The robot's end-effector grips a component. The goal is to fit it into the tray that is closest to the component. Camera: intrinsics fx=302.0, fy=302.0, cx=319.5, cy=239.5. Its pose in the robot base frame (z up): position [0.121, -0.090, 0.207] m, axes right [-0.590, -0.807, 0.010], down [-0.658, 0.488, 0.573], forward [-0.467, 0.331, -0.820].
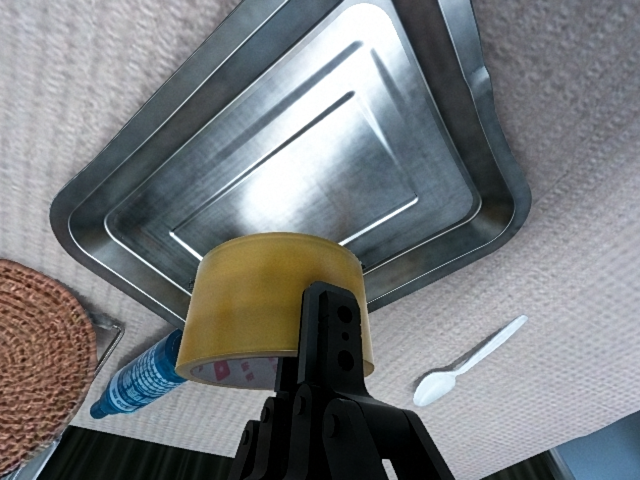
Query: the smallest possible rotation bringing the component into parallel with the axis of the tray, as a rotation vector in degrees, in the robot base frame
[11, 17, 0]
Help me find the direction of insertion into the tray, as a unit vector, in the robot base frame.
[0.00, 0.00, -1.00]
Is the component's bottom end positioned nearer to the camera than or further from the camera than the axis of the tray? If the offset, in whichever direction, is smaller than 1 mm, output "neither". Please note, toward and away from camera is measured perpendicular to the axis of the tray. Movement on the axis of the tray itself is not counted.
further
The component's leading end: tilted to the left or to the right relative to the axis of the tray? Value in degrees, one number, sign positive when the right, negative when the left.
-5
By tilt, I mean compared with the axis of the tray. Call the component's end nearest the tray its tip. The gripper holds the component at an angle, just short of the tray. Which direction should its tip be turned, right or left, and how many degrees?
Right, 5 degrees
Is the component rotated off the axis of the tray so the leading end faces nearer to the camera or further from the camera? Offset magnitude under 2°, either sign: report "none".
nearer
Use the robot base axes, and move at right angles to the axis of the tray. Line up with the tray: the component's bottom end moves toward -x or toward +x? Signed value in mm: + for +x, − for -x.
14
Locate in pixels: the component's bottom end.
(281, 279)
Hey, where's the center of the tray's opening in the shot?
(286, 228)
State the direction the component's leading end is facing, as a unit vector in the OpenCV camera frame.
[-0.03, -0.82, 0.57]
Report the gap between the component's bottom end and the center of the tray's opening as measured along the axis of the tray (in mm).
25 mm
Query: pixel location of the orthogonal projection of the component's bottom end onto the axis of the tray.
(283, 253)
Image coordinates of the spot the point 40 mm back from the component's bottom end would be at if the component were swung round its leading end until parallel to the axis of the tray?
(273, 336)
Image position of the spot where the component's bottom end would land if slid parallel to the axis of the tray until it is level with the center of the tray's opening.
(285, 252)
